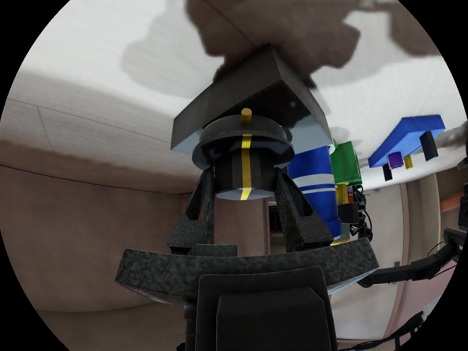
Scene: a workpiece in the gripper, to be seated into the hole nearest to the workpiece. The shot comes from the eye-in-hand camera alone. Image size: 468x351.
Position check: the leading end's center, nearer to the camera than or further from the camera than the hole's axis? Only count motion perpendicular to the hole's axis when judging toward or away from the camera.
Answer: nearer
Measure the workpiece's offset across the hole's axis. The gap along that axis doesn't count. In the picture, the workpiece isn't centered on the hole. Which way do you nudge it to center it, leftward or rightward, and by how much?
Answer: Rightward, 9.8 mm
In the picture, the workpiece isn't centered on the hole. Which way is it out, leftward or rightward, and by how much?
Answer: Leftward, 9.8 mm
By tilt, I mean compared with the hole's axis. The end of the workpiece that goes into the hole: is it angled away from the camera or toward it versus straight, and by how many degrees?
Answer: Away from the camera, 4°
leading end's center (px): [242, 139]
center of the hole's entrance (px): [253, 142]
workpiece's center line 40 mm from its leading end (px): [244, 187]
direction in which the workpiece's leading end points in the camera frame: [-0.02, -0.95, 0.30]
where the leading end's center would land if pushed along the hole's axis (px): [241, 126]
